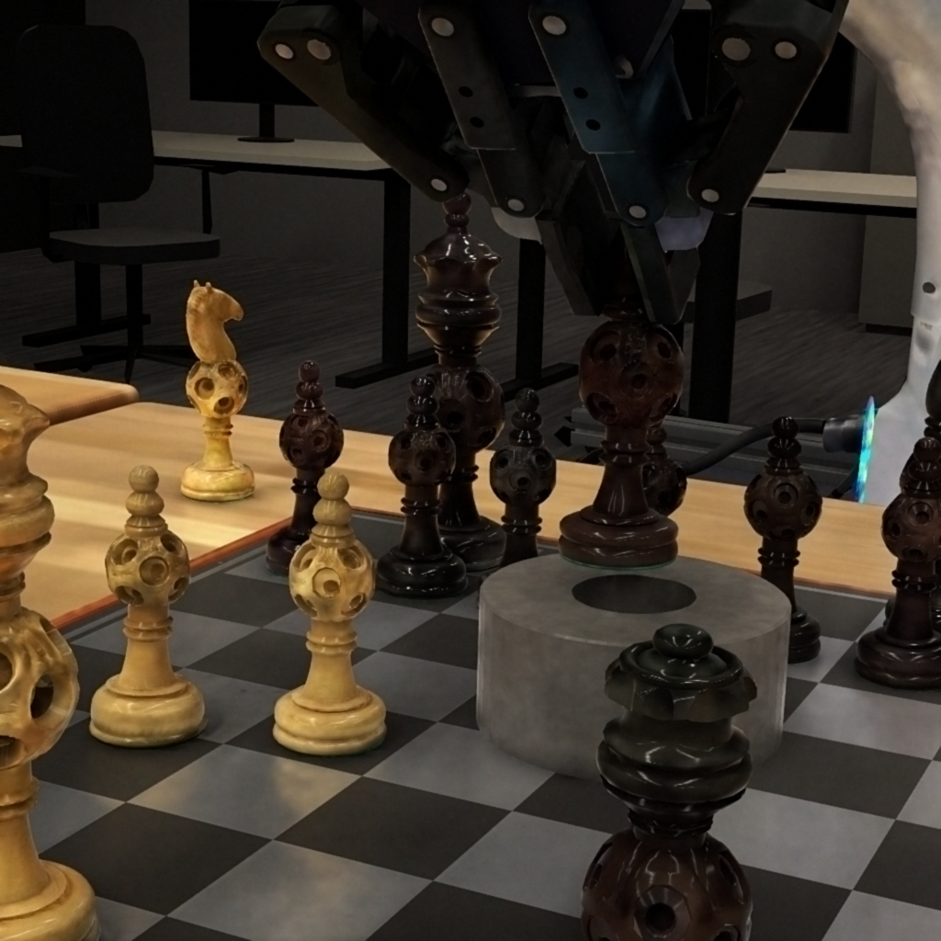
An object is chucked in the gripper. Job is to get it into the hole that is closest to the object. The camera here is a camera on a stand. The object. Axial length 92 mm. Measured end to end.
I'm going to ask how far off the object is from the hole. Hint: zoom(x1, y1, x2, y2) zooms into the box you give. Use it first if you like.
zoom(320, 170, 890, 740)
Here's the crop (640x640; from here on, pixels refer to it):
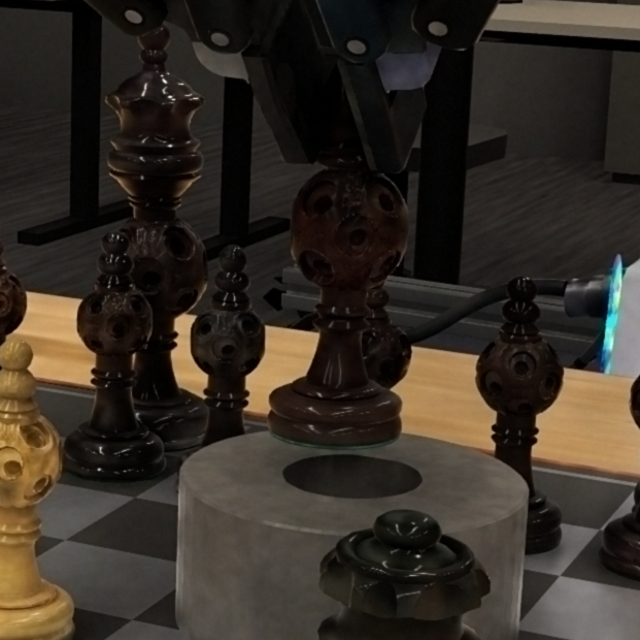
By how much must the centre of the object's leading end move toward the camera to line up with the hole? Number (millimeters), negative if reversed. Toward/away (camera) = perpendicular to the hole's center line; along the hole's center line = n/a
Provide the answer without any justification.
0.8
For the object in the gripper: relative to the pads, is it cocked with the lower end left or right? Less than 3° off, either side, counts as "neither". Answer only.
neither
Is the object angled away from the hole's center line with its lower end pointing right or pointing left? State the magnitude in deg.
left, 1°
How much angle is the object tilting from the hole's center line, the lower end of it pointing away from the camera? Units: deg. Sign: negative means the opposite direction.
-4
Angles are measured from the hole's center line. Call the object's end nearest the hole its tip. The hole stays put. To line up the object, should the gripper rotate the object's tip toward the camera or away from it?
Rotate the tip 4° away from the camera.
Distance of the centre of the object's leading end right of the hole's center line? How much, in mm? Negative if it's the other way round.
-5.0
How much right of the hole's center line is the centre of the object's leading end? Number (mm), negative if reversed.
-5.0
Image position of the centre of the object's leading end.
[333, 435]
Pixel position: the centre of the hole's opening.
[353, 476]
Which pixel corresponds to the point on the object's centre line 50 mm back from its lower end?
[347, 215]
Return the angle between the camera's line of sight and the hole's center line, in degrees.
72°
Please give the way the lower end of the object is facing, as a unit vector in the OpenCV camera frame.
[-0.05, 0.98, 0.17]
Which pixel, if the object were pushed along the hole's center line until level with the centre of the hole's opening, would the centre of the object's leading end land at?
[331, 473]
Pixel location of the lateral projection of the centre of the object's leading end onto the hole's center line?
[355, 437]
